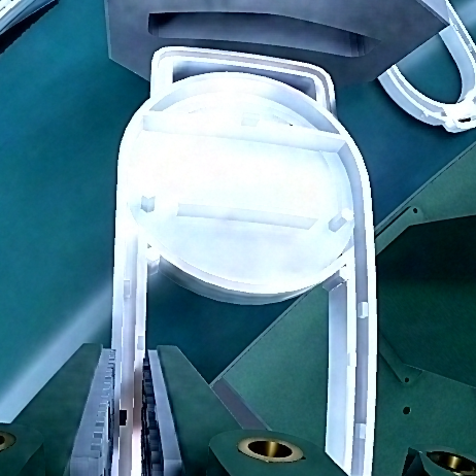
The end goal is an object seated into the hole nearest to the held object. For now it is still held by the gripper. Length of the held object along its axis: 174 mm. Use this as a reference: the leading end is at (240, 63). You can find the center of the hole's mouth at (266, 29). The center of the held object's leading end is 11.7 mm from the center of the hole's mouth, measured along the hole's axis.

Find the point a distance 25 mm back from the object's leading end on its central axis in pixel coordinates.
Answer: (244, 132)
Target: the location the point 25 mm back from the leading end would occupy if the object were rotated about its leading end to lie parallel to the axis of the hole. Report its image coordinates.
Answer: (245, 141)
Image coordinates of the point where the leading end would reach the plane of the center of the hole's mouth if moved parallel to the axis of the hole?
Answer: (237, 30)
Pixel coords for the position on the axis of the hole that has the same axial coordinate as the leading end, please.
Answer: (269, 63)
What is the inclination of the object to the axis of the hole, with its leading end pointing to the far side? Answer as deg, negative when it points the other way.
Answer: 14.0
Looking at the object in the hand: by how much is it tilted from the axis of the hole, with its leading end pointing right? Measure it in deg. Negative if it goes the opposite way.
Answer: 0.0
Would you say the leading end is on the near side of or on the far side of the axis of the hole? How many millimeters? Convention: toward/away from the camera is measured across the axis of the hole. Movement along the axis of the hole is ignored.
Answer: 0.5 mm to the far side
